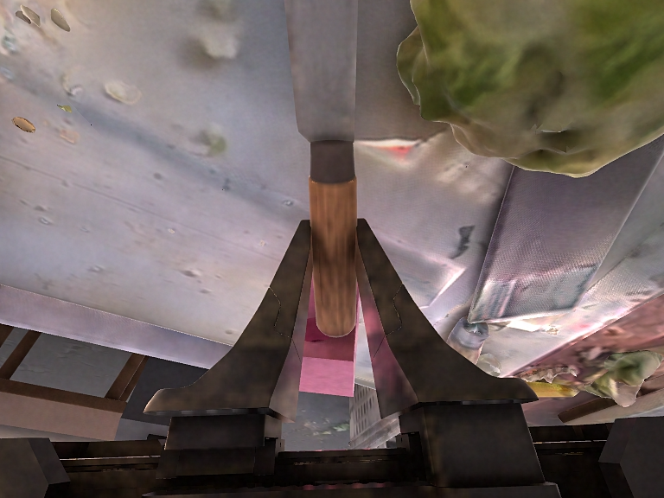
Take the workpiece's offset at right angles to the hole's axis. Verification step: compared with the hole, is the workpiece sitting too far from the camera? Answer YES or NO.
NO
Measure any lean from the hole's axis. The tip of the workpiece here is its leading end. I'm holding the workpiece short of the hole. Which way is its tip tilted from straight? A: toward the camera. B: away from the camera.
B
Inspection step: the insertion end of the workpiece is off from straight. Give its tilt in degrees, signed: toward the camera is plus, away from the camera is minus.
-5°
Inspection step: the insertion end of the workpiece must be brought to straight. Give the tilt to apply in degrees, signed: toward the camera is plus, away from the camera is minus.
5°
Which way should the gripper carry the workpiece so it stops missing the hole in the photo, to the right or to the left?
It should carry it to the left.
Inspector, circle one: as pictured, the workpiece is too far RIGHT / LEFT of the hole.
Right
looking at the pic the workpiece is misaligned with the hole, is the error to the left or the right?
to the right
